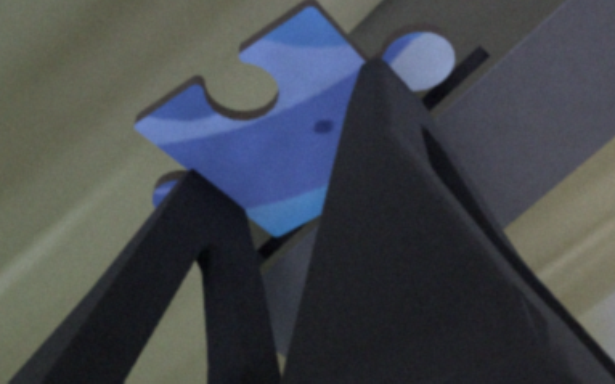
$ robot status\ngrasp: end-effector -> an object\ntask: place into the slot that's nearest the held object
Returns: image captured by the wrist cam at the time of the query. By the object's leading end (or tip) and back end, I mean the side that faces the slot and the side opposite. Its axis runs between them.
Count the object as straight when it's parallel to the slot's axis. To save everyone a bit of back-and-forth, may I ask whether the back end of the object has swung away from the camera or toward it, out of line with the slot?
Toward

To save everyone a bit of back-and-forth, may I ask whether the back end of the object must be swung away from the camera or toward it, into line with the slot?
Away

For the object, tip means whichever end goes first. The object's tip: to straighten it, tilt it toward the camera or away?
Toward, by 9°.

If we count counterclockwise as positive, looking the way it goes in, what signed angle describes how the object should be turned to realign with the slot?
15°

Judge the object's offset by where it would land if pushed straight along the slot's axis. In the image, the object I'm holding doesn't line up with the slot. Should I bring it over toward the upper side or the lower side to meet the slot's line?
upper

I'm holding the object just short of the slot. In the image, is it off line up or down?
down

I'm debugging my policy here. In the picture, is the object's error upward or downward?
Downward

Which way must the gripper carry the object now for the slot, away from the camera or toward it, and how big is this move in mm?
Away from the camera, 14.6 mm.

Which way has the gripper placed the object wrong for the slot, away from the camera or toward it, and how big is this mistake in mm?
Toward the camera, 14.6 mm.

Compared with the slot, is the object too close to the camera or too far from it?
Too close
